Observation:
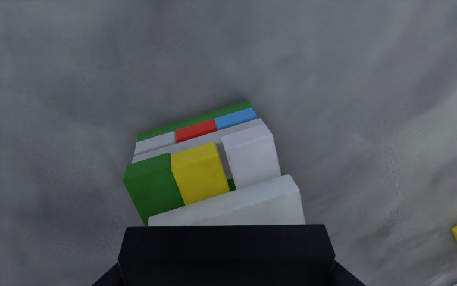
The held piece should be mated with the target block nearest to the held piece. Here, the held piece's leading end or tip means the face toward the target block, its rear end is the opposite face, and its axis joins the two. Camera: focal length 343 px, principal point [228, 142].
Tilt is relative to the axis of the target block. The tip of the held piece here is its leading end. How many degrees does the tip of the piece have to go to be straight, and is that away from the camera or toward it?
8°, away from the camera
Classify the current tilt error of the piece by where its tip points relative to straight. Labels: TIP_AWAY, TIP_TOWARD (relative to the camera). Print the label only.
TIP_TOWARD
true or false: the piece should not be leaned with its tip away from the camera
false
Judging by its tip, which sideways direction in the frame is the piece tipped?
Right
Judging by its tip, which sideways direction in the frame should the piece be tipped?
Left
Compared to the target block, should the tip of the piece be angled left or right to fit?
Left.
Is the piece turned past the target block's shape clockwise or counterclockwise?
clockwise
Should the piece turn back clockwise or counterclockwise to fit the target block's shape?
counterclockwise
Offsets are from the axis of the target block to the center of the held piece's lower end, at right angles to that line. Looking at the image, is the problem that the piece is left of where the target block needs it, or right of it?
It's right of it.
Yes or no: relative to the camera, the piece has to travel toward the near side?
Yes
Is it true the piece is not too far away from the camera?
No
